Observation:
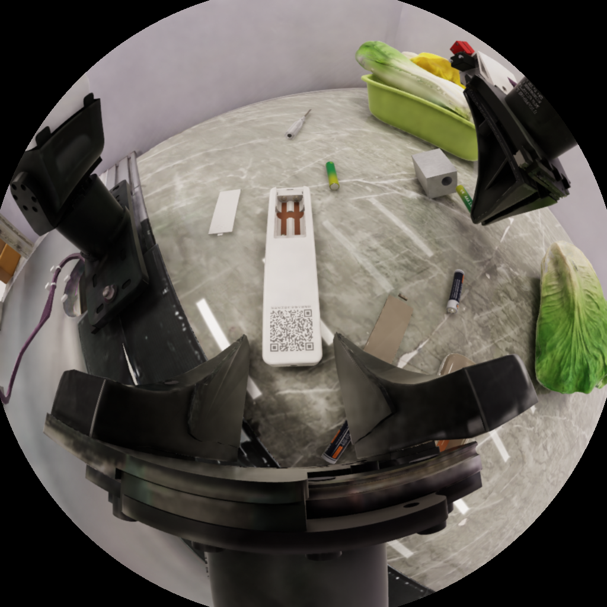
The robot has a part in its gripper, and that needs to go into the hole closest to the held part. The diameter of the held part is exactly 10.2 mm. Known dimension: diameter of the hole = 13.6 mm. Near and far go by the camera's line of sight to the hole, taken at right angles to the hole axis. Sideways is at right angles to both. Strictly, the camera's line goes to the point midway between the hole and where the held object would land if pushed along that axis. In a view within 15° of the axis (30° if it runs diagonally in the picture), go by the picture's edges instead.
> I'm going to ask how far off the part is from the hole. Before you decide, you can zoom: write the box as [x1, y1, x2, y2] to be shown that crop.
[420, 140, 520, 240]
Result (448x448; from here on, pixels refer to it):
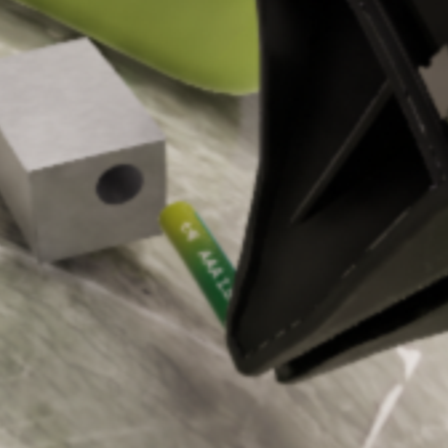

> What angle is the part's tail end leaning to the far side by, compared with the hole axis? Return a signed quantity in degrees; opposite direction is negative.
0

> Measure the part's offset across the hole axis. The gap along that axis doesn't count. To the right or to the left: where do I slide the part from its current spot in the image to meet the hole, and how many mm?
To the left, 7.9 mm
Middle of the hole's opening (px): [119, 184]
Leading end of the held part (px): [175, 215]
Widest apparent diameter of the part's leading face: 39 px
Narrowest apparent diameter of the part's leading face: 28 px
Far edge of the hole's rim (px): [130, 200]
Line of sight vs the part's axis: 51°
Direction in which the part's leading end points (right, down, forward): [-0.05, -0.92, 0.38]

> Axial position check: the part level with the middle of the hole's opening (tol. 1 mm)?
No
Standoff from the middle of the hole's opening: 18.5 mm
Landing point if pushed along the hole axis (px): [142, 166]
